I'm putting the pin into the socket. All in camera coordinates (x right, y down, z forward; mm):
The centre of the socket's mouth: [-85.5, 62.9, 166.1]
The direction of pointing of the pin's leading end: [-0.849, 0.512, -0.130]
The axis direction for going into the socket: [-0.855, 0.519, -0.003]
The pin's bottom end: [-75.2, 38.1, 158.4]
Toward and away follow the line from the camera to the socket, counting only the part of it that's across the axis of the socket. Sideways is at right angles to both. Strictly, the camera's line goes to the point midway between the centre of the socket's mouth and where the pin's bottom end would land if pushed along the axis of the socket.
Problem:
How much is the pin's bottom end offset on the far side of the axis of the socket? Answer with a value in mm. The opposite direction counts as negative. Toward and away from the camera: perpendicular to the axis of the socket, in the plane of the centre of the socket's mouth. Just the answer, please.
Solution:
-8.0

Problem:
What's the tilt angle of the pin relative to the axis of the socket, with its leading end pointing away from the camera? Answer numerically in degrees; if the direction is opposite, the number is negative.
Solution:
-7.3

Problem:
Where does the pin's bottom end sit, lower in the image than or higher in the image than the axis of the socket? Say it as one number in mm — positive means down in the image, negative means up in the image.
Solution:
-15.8
